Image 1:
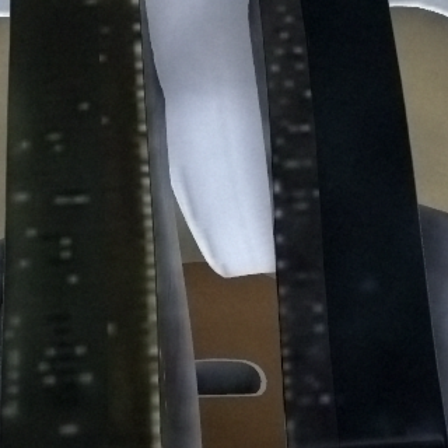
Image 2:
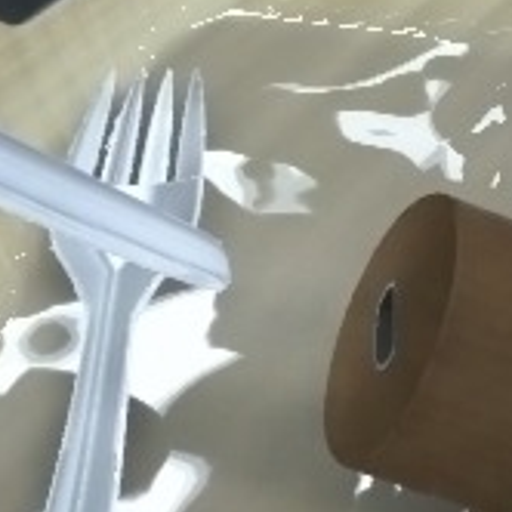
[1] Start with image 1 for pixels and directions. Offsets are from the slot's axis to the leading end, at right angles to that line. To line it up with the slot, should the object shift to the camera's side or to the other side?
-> the camera's side
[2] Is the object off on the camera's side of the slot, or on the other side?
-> the other side
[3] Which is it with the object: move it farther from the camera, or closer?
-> Move it closer to the camera, 3 mm.
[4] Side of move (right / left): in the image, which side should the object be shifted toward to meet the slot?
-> Left
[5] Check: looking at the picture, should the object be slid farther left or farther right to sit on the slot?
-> Farther left
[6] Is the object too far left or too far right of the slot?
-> right
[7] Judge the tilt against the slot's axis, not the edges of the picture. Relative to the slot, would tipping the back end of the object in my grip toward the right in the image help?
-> Yes
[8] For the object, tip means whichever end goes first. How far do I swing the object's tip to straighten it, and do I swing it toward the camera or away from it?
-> 20°, toward the camera
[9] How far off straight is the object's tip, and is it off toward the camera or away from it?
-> 20°, away from the camera
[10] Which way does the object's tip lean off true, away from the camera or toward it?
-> Away
